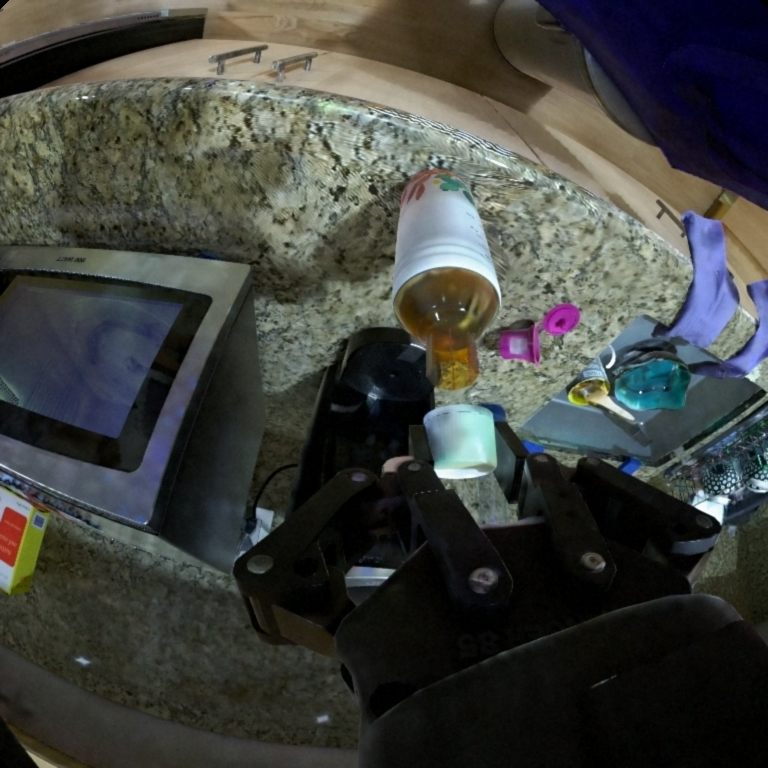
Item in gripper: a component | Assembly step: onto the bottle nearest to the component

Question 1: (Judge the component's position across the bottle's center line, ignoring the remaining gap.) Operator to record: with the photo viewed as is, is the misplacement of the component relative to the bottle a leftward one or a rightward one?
Rightward
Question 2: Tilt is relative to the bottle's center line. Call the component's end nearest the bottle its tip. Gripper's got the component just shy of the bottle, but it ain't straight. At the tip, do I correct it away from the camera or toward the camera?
Away
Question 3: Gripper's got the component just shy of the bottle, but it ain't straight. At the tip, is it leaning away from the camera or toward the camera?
Toward
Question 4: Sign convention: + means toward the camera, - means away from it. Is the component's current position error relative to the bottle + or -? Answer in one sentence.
The error is +.
